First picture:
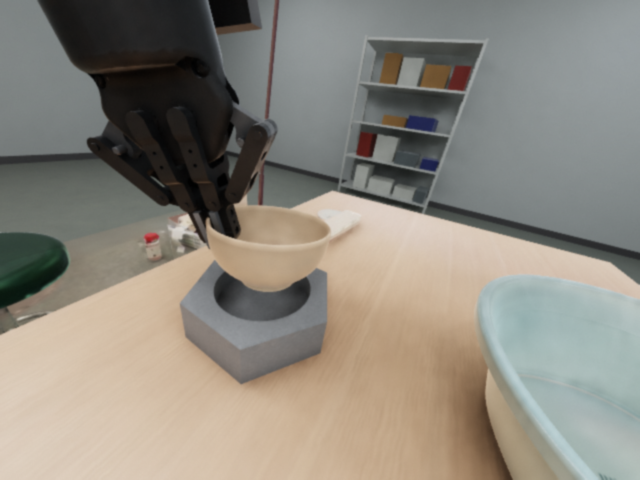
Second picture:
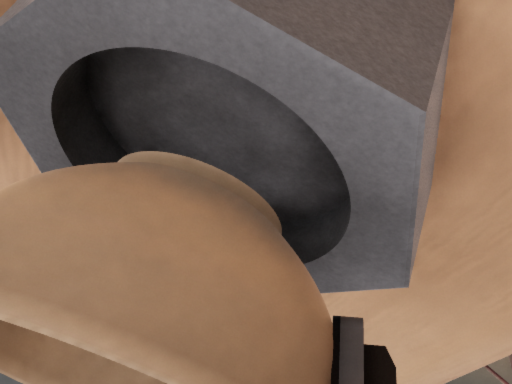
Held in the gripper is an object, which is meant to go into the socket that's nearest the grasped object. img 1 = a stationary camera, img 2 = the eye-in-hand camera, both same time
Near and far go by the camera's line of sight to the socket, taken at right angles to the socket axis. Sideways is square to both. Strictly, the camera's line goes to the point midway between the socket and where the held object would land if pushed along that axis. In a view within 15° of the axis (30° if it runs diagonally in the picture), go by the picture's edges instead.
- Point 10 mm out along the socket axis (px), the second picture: [180, 206]
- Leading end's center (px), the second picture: [196, 206]
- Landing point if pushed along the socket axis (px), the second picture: [200, 199]
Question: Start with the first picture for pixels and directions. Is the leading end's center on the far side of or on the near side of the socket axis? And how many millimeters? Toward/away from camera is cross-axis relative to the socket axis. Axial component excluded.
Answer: 9.3 mm to the far side
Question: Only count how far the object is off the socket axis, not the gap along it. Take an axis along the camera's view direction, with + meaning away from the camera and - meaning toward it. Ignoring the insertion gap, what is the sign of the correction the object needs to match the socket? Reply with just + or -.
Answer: -
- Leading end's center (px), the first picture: [268, 276]
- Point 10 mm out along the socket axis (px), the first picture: [264, 276]
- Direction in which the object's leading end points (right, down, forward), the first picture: [-0.15, 0.92, 0.36]
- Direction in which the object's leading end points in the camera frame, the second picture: [0.32, -0.82, 0.48]
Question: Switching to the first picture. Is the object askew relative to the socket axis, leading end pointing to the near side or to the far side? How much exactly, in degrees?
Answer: 5.8° to the near side
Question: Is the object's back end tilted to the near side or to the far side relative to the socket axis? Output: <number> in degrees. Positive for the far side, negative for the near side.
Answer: +5.8
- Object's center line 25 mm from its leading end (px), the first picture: [269, 251]
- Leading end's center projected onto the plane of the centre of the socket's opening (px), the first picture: [268, 278]
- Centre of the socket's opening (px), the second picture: [195, 177]
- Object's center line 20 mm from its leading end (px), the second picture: [167, 272]
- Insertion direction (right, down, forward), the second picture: [0.33, -0.75, 0.57]
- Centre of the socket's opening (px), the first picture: [264, 285]
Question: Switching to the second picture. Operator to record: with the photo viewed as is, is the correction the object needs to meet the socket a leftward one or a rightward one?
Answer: Leftward
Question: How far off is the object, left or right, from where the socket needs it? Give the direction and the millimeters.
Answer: 3.9 mm right
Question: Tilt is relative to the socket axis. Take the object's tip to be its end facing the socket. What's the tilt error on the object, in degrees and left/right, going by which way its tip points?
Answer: 2.7° left
